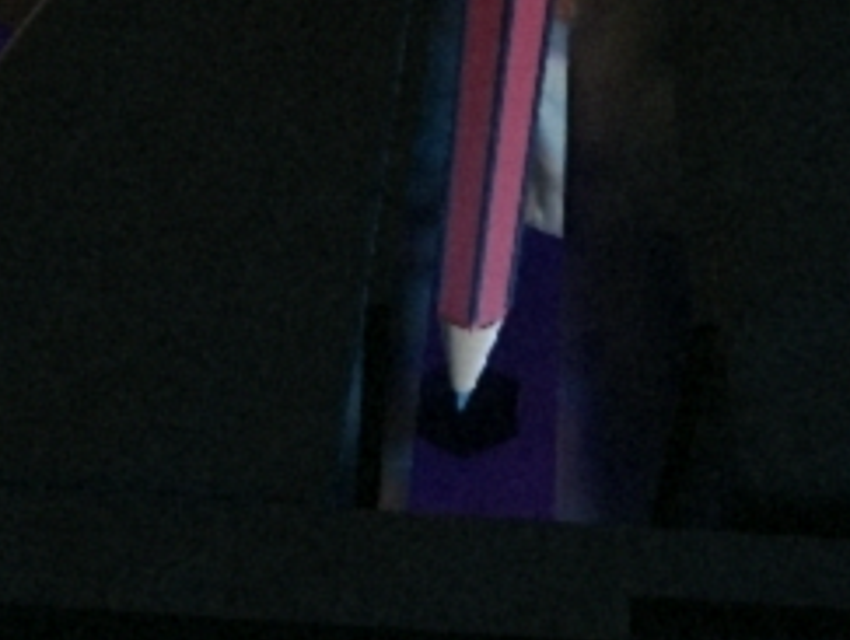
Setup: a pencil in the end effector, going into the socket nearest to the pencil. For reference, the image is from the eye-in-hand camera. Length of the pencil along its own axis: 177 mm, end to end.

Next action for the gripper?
Tilt the pencil's tail end 7° further from the camera, pivoting on its leading end. Then guide it straight in.
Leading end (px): [459, 407]
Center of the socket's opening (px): [464, 406]
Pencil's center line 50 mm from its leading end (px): [495, 96]
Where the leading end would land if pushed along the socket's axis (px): [459, 413]
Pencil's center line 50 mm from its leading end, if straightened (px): [492, 33]
